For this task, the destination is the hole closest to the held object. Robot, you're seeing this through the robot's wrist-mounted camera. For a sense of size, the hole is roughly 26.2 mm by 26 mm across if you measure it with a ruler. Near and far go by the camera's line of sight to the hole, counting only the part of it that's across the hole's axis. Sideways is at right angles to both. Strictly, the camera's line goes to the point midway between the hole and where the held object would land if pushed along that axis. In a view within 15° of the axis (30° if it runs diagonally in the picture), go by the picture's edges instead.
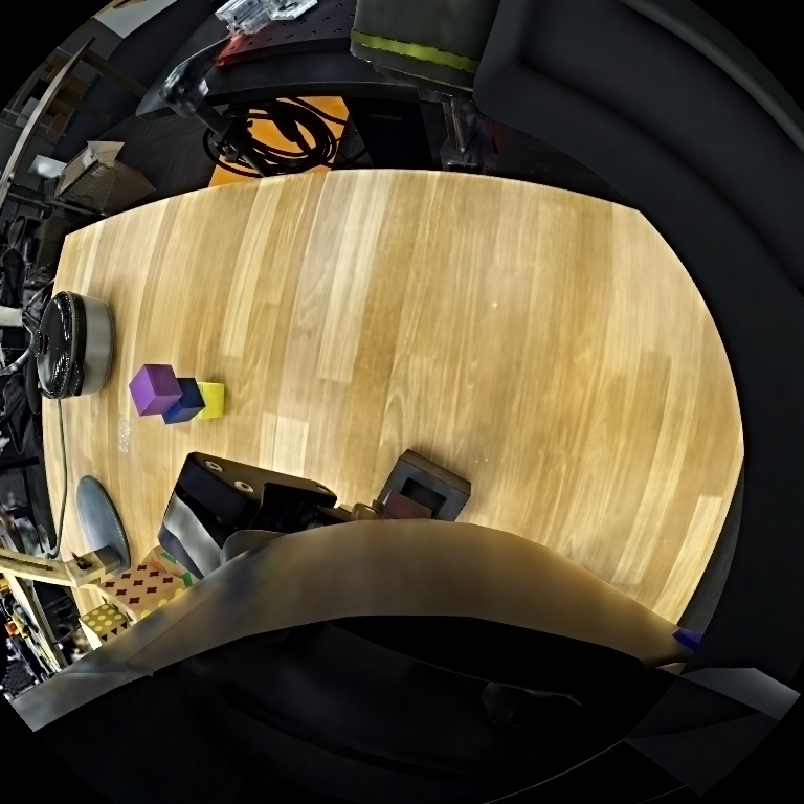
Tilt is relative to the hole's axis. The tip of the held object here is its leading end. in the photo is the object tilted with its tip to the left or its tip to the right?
left

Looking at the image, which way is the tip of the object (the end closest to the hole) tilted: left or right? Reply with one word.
left

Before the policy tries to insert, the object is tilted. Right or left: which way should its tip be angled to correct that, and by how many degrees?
Right, 7 degrees

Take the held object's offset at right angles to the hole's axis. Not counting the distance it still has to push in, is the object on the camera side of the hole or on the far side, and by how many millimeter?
On the far side, 5.1 mm.

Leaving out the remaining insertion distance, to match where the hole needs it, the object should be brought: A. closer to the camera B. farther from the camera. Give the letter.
A

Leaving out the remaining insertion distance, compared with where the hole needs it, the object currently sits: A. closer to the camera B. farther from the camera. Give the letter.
B

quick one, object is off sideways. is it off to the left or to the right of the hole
to the left

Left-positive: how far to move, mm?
-5.2 mm

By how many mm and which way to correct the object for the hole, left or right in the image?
5.2 mm right
